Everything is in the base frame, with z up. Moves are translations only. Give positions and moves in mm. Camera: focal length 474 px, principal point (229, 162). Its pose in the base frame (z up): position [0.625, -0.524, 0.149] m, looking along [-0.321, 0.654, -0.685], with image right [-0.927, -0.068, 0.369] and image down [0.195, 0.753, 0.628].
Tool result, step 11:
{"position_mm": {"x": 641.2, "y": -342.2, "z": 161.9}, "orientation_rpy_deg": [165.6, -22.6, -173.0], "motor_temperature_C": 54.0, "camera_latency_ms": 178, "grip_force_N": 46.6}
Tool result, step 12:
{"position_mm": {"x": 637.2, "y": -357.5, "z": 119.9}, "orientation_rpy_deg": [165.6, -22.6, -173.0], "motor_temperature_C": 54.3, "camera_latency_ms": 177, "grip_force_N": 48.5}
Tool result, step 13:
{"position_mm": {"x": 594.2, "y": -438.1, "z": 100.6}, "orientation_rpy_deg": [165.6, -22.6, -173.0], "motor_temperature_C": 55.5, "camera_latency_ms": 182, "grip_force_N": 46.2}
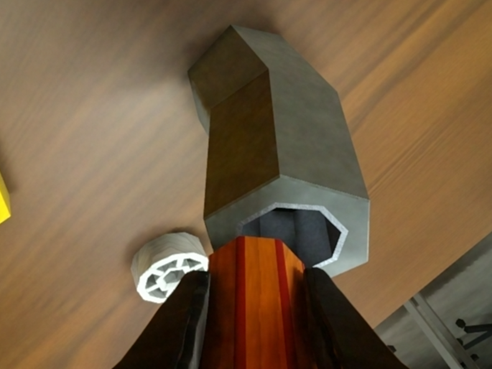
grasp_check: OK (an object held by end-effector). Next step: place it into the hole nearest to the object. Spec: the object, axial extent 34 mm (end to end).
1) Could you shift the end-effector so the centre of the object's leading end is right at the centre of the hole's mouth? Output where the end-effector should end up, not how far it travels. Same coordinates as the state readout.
{"x": 583.9, "y": -441.0, "z": 96.9}
